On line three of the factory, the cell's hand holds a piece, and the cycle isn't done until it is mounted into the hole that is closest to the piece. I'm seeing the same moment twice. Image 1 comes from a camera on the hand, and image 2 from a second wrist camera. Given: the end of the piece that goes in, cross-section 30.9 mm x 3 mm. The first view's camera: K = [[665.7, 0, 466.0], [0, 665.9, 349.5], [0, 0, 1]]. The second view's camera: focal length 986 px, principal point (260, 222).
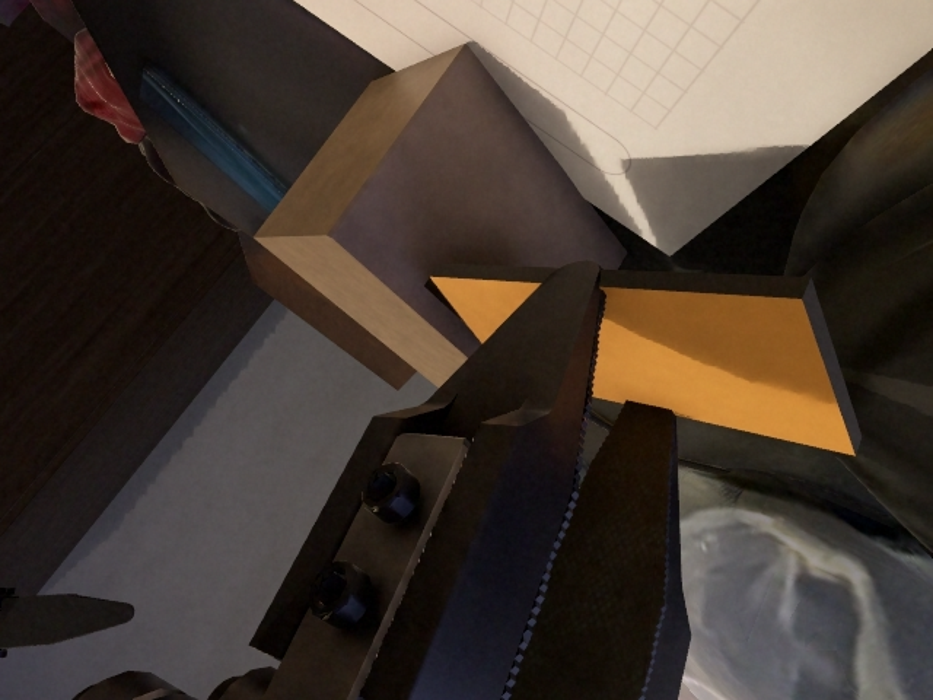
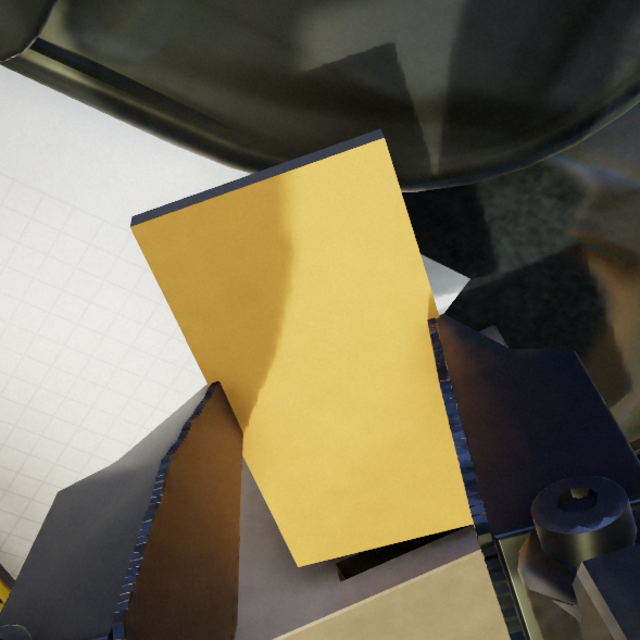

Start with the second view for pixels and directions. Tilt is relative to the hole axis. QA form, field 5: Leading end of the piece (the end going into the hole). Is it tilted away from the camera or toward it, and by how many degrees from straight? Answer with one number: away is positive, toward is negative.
-2.8°
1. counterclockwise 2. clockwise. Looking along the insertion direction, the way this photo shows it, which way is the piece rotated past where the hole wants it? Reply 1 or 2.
2
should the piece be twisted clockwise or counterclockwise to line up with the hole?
counterclockwise
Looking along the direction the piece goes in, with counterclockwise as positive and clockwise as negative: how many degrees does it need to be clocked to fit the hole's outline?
3.8°
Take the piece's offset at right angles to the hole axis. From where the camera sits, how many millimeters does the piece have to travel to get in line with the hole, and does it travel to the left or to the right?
4.9 mm, to the right
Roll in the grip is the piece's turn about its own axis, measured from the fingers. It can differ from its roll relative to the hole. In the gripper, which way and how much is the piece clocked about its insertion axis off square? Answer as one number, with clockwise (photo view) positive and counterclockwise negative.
-2.1°
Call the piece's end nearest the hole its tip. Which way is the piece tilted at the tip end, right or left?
Left
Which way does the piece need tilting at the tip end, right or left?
Right
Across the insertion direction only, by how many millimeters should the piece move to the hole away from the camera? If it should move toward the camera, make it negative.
+1.3 mm
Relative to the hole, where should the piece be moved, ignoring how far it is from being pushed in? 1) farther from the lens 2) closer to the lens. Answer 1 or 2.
1
